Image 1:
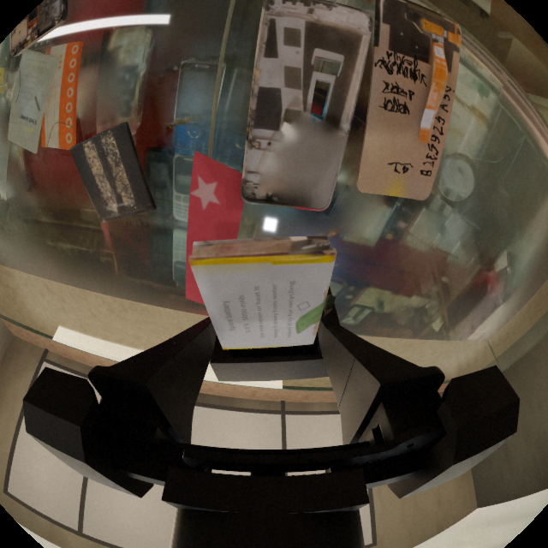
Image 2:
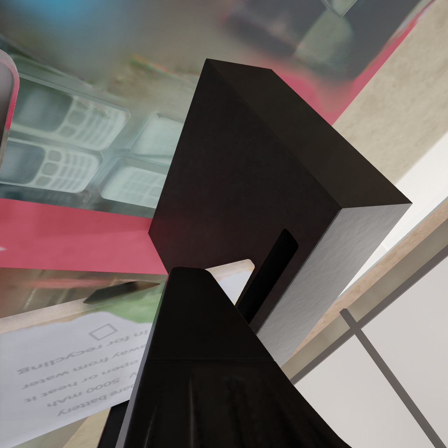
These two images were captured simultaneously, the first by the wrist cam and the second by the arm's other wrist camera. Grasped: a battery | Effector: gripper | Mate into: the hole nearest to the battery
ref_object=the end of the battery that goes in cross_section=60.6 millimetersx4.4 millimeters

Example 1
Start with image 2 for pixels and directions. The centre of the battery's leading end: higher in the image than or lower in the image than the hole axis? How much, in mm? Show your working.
Leading end at (222, 321), hole at (253, 299)
Gap along the axis ≈ 13.4 mm
Pushed straight in, it lands at (253, 313)
Its miss has a component of 14.5 px toward the bottom of the picture
Scale that way ≈ 2.8 px/mm
Offset = 14.5 / 2.8 = 5.2 mm
Final answer: lower, 5.2 mm
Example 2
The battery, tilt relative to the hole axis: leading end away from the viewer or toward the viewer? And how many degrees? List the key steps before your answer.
Leading end at (222, 321)
50 mm back along its center line: (80, 368)
If it were straight, that would be at (76, 355)
The difference has a component of 1.4 px toward the viewer
At about 0.88 px/mm, that's 1.4 / 0.88 = 1.6 mm
Its tail end leans asin(1.6 / 50) = 2° that way, so its leading end points away from the viewer
Final answer: away, 2°
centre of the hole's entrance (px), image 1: (274, 350)
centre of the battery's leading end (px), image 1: (267, 345)
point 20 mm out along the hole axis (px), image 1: (274, 335)
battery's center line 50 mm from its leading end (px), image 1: (264, 301)
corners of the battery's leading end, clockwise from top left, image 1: (224, 344), (311, 339), (312, 345), (224, 350)
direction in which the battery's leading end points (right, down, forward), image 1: [0.01, 0.68, 0.74]
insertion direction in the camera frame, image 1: [0.00, 0.73, 0.68]
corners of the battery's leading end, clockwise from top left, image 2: (249, 259), (257, 269), (200, 370), (195, 361)
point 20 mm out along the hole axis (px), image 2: (206, 308)
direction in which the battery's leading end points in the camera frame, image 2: [0.79, -0.13, 0.59]
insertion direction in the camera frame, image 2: [0.83, -0.07, 0.56]
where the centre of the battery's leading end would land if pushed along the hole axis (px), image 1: (268, 355)
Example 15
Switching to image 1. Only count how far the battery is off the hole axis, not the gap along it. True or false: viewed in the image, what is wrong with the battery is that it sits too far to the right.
False
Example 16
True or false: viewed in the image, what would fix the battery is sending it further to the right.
True
